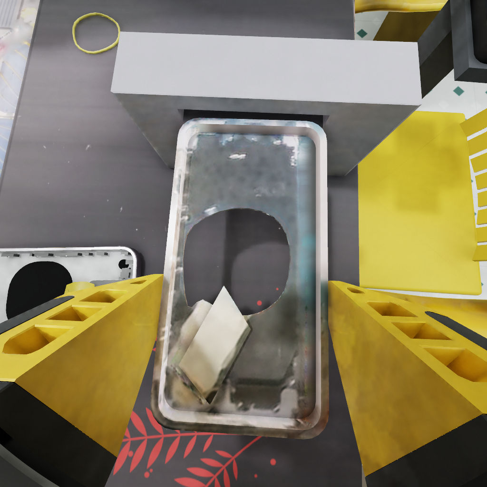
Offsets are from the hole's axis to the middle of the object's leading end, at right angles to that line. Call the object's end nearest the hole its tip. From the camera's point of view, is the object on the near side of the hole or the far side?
The far side.
